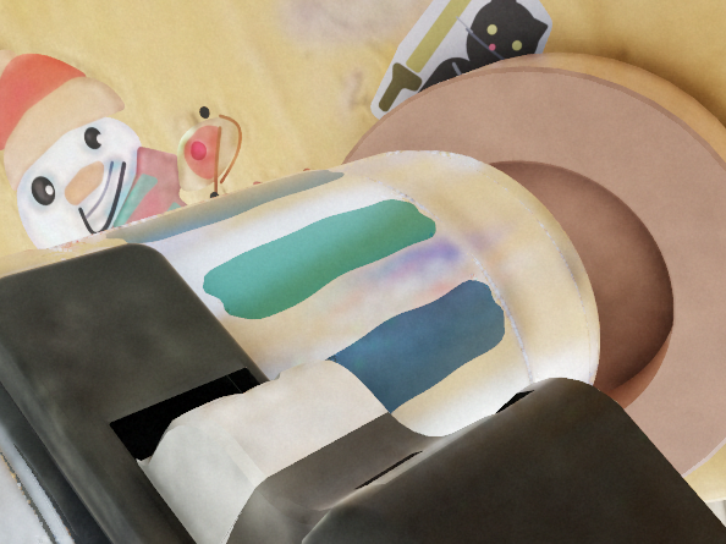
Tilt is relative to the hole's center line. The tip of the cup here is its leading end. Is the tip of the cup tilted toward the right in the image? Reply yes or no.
yes
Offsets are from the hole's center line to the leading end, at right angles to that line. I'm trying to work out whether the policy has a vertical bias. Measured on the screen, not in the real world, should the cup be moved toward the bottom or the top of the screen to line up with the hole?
Bottom
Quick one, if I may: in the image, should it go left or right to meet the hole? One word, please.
right
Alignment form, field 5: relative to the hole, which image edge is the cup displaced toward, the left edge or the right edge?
Left edge
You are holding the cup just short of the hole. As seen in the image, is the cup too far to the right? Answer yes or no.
No
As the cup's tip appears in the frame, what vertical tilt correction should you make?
Tip tilted down
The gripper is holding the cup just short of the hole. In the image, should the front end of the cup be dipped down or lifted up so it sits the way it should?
down
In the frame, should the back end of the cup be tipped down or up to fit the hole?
up
